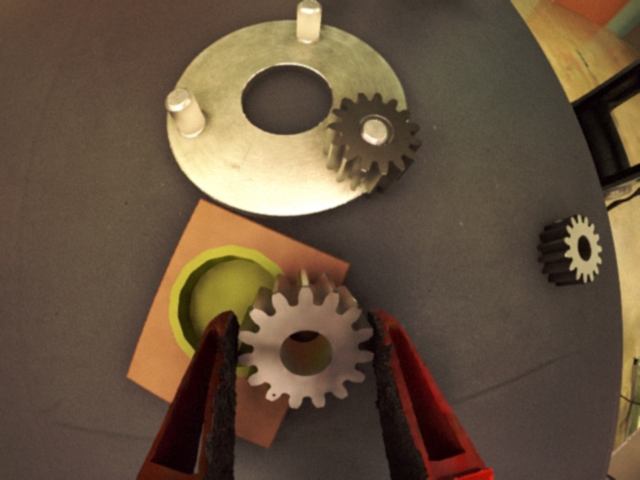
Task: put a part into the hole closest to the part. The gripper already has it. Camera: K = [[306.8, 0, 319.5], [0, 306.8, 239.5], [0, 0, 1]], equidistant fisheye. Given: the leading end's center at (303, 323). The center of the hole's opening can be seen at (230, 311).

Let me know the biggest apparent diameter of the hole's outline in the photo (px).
113
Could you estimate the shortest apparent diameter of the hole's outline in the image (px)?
107
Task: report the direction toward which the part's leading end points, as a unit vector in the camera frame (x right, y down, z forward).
[-0.09, -0.10, 0.99]
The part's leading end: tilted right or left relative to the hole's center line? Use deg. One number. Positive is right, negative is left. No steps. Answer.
-1
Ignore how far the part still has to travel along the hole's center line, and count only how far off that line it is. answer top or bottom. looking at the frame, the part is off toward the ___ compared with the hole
bottom
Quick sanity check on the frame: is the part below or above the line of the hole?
Below
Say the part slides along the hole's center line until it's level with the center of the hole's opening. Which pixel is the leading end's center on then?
(302, 322)
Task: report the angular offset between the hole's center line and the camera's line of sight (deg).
13
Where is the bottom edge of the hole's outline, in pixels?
(230, 367)
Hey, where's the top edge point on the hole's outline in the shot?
(231, 255)
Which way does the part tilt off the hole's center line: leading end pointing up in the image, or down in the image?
up
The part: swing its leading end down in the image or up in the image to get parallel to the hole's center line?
down
